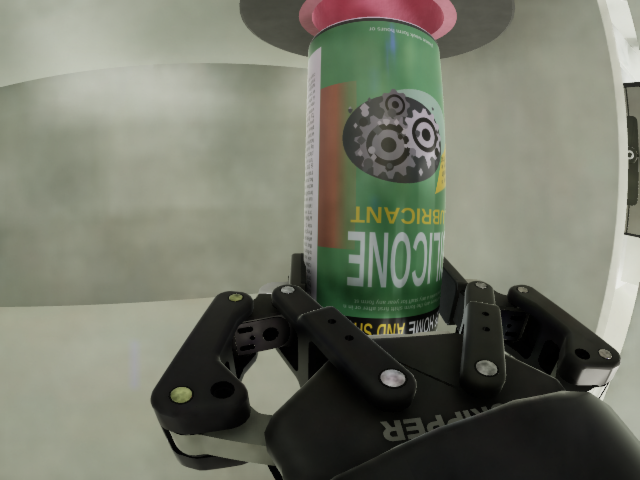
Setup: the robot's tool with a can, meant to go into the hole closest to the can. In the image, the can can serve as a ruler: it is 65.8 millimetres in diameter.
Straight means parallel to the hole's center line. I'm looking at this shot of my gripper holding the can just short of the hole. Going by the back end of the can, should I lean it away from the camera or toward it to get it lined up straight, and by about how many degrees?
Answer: Away from the camera, 6°

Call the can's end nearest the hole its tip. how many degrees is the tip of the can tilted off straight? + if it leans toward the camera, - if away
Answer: -6°

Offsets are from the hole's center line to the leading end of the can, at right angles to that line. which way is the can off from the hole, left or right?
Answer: left

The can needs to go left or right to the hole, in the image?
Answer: Right
